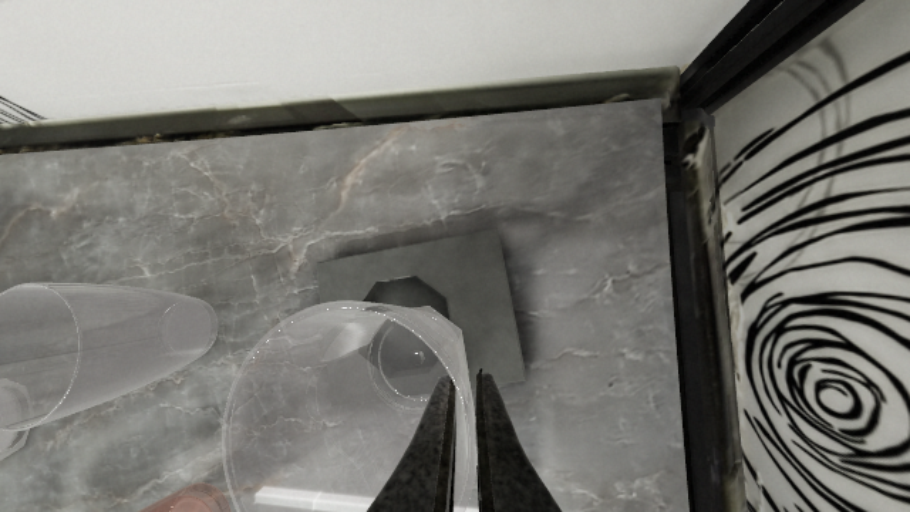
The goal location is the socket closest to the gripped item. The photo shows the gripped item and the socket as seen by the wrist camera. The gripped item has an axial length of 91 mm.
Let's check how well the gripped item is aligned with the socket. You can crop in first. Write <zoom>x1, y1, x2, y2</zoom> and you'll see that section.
<zoom>250, 180, 570, 500</zoom>
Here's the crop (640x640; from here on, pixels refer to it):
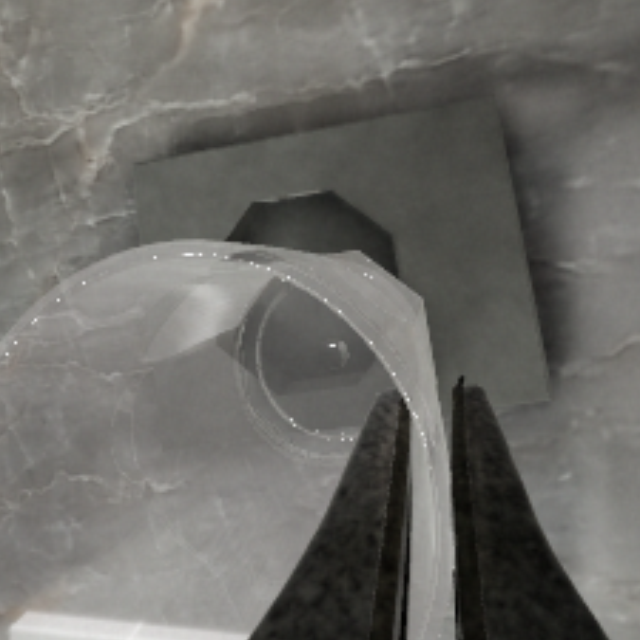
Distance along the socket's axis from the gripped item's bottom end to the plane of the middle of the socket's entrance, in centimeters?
Unclear at this size: about 0.00 to 0.80 cm. A closer look would settle it.
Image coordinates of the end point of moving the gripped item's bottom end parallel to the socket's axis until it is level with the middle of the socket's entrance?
(336, 351)
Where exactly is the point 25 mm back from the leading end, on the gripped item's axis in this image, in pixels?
(311, 377)
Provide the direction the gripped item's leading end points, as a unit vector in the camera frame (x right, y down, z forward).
[0.12, 0.10, 0.99]
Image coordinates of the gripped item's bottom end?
(335, 352)
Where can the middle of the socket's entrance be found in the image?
(303, 290)
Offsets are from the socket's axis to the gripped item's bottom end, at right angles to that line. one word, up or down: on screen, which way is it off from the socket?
down
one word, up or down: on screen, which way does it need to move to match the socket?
up
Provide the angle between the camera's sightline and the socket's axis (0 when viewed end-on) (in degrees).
20°
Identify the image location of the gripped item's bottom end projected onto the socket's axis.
(302, 291)
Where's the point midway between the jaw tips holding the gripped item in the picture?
(430, 419)
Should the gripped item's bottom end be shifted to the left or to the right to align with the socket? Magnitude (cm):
Left, 1.13 cm
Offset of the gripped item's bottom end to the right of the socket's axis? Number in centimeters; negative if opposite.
1.13
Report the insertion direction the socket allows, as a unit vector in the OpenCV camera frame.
[0.12, 0.10, 0.99]
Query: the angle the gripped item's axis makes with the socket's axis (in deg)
0°
